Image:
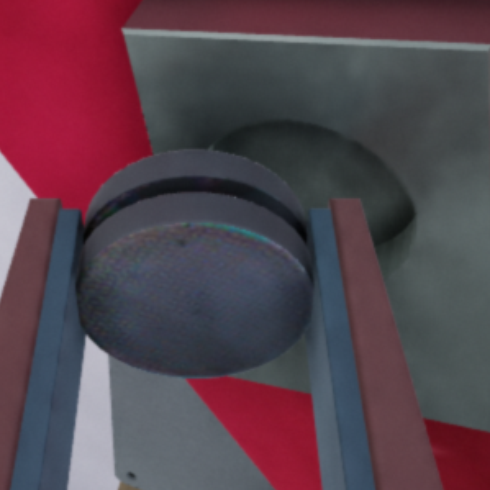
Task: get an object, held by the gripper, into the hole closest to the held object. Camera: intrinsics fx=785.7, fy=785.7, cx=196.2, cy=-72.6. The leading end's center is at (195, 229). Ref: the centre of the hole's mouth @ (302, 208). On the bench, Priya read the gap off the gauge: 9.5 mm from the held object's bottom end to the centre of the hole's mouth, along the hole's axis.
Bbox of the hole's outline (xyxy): [198, 119, 416, 288]
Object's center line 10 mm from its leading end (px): (194, 288)
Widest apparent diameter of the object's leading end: 221 px
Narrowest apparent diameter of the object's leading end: 152 px
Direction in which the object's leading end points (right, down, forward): [0.01, -0.48, 0.88]
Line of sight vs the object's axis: 50 degrees
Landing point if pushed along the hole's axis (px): (215, 184)
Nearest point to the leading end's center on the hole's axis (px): (288, 256)
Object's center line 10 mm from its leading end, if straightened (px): (171, 284)
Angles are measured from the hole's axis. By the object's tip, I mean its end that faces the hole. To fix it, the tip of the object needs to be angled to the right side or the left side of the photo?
It needs to be angled to the right side.
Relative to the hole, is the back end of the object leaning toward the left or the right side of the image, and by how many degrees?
Toward the right side, 19 degrees
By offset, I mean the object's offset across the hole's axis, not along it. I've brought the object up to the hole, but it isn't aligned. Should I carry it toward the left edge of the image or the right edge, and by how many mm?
The right edge, 14.0 mm
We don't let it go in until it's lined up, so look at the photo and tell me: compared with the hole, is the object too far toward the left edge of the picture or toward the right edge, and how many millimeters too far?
Toward the left edge, 14.0 mm
